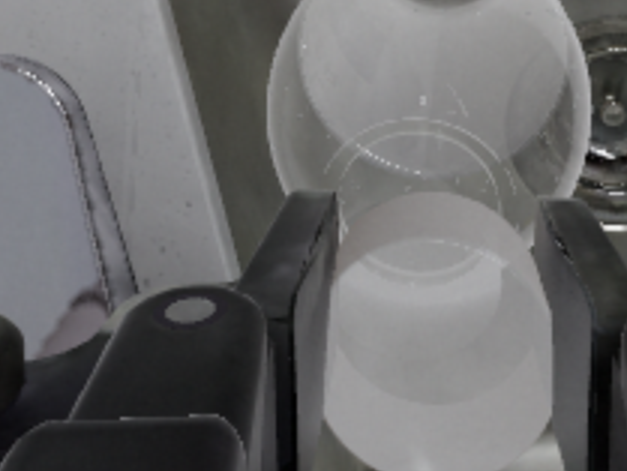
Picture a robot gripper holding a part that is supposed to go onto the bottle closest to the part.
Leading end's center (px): (433, 298)
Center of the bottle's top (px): (416, 217)
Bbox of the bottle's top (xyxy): [316, 122, 519, 307]
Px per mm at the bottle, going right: 6.1
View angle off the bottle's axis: 30.0°
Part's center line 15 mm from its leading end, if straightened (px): (429, 376)
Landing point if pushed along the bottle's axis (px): (436, 219)

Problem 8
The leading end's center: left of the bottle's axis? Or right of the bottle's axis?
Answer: Right

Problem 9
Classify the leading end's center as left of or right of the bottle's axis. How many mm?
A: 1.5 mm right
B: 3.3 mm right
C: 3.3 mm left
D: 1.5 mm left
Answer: B

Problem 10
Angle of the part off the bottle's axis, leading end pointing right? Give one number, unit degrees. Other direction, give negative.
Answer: -0.8

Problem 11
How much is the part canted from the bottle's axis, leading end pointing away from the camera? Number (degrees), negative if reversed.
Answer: 11.7

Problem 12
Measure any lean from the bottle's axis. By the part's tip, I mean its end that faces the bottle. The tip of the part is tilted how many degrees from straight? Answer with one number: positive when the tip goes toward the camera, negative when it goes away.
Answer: -11.7°
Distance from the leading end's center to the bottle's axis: 3.3 mm
